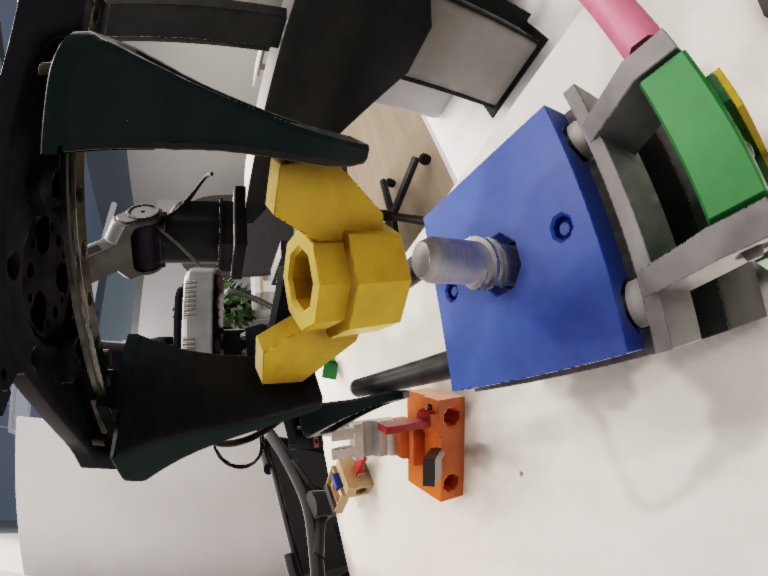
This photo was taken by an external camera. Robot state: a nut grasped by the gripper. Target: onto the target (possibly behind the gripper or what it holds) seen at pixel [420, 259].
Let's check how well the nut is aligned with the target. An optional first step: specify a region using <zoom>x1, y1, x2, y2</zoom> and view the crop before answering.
<zoom>200, 170, 490, 460</zoom>
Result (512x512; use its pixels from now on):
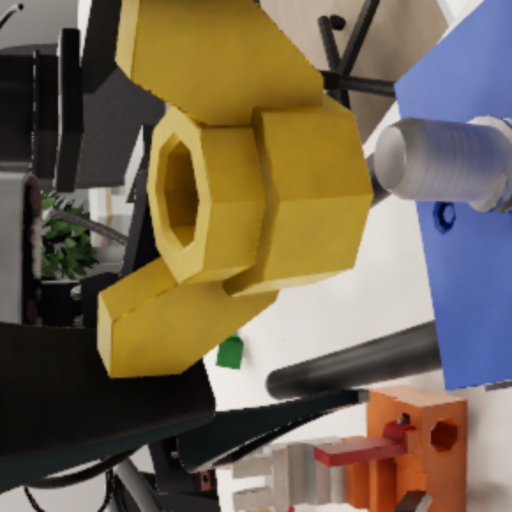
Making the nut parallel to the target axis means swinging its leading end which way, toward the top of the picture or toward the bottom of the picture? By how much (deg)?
5 degrees down
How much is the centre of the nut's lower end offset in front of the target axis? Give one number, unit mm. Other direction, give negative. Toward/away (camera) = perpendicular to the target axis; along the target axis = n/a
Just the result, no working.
-2.2
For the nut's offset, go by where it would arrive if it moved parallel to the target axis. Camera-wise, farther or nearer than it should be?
Farther
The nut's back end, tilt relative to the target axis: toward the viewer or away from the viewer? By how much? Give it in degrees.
8 degrees toward
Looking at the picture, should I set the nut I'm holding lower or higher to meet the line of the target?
higher
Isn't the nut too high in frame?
No
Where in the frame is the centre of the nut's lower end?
(314, 185)
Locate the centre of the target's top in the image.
(388, 157)
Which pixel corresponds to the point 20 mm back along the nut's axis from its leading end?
(214, 192)
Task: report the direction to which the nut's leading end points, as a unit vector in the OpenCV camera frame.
[0.84, -0.07, 0.54]
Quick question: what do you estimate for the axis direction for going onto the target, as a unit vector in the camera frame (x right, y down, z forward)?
[0.90, 0.02, 0.43]
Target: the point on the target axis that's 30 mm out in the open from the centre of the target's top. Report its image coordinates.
(236, 148)
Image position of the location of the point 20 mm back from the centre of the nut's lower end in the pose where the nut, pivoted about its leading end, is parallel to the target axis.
(208, 181)
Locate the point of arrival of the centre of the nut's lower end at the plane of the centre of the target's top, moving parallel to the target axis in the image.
(381, 188)
